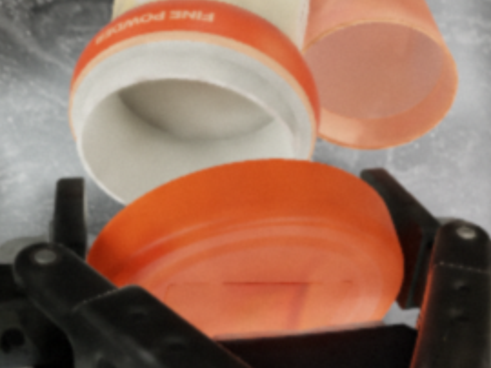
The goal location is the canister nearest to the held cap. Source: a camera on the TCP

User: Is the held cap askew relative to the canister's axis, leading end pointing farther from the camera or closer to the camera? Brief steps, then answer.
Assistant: Leading end at (241, 269)
10 mm back along its center line: (248, 304)
If it were straight, that would be at (237, 306)
The difference has a component of 1.8 px closer to the camera
At about 2.1 px/mm, that's 1.8 / 2.1 = 0.9 mm
Its tail end leans asin(0.9 / 10) = 5° that way, so its leading end points farther from the camera
So: farther
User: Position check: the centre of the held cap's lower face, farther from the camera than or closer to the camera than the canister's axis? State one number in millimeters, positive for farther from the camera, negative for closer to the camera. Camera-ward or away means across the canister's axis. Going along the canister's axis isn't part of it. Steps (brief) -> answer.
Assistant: Leading end at (241, 269), canister at (185, 159)
Gap along the axis ≈ 37.9 mm
Pushed straight on, it lands at (253, 151)
Its miss has a component of 17.2 px closer to the camera
Scale that way ≈ 2.38 px/mm
Offset = 17.2 / 2.38 = 7.2 mm
So: -7.2
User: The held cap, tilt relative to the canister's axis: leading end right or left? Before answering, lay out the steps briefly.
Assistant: Leading end at (241, 269)
10 mm back along its center line: (248, 304)
If it were straight, that would be at (237, 306)
The difference has a component of 10.6 px right
At about 4.35 px/mm, that's 10.6 / 4.35 = 2.4 mm
Its tail end leans asin(2.4 / 10) = 14° that way, so its leading end points left
So: left
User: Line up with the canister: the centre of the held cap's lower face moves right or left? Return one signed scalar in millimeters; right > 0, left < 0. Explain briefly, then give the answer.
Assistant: Leading end at (241, 269), canister at (185, 159)
Gap along the axis ≈ 37.9 mm
Pushed straight on, it lands at (253, 151)
Its miss has a component of 65.8 px right
Scale that way ≈ 3.58 px/mm
Offset = 65.8 / 3.58 = 18.4 mm
So: -18.4
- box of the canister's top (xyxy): [78, 73, 299, 225]
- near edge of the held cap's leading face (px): (262, 156)
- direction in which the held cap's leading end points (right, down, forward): [-0.03, -0.67, 0.74]
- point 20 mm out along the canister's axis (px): (175, 216)
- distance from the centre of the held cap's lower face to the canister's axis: 19.7 mm
